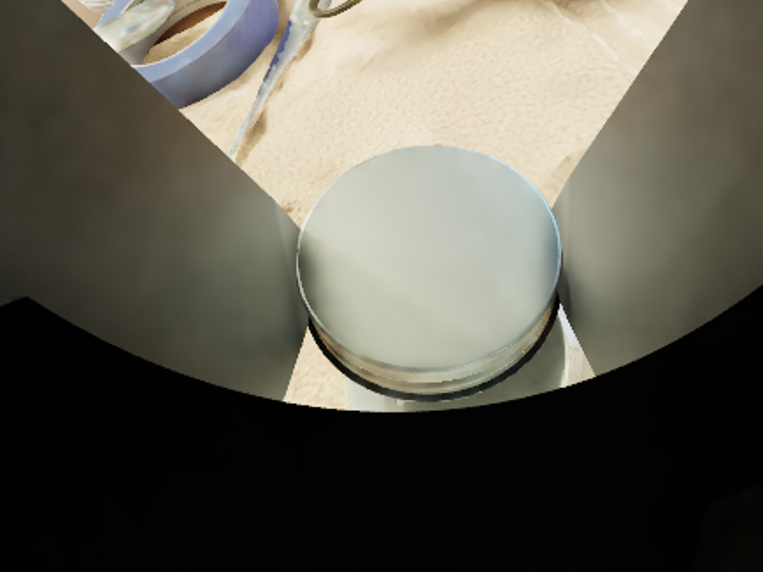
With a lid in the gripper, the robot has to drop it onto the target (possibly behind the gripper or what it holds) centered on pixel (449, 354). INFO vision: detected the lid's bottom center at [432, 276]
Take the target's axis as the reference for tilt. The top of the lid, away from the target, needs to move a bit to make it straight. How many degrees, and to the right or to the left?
15° to the left
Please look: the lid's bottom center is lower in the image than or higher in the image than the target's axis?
higher
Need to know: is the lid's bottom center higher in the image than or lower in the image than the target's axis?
higher
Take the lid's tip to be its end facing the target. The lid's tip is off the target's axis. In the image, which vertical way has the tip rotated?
Down
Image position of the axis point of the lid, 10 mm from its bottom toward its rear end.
[428, 245]
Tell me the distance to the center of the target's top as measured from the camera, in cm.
10.5 cm
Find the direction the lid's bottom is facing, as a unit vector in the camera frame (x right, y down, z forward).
[0.01, 0.54, 0.84]
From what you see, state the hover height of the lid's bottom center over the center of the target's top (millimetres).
6.2 mm
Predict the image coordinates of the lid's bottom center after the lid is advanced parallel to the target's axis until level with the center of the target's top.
[443, 292]
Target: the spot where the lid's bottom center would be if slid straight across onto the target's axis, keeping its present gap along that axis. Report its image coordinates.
[438, 341]
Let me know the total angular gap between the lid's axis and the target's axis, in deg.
16°
